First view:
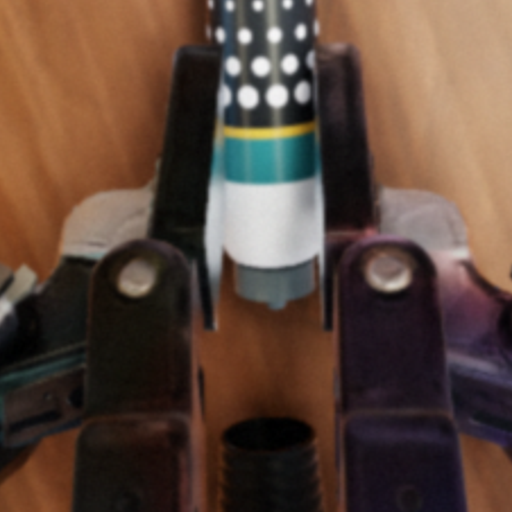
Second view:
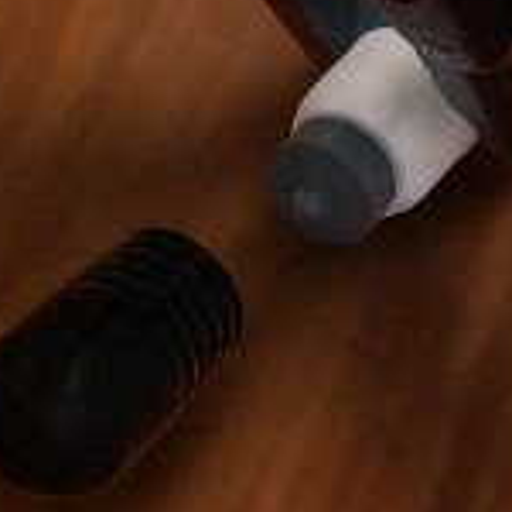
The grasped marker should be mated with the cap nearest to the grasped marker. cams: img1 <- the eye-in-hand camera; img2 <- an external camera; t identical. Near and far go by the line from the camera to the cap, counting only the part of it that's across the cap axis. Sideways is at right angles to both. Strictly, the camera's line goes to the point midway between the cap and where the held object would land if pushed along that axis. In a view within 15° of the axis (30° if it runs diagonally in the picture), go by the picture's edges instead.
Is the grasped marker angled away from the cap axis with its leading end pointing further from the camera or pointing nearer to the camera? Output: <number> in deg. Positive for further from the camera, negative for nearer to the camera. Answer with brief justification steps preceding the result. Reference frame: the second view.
Leading end at [300, 214]
20 mm back along its center line: [397, 110]
If it were straight, that would be at [395, 124]
The difference has a component of 12.3 px nearer to the camera
At about 7.14 px/mm, that's 12.3 / 7.14 = 1.7 mm
Its back end leans asin(1.7 / 20) = 5° that way, so its leading end points further from the camera
Answer: 5
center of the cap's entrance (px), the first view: [267, 433]
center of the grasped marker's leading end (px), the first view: [276, 309]
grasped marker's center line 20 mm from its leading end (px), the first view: [270, 188]
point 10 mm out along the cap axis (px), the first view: [264, 372]
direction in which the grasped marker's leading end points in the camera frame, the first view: [0.05, 0.98, 0.19]
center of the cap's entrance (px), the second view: [177, 295]
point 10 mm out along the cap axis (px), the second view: [230, 246]
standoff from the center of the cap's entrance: 20.0 mm
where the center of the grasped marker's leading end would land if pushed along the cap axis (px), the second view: [197, 311]
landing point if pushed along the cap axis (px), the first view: [282, 430]
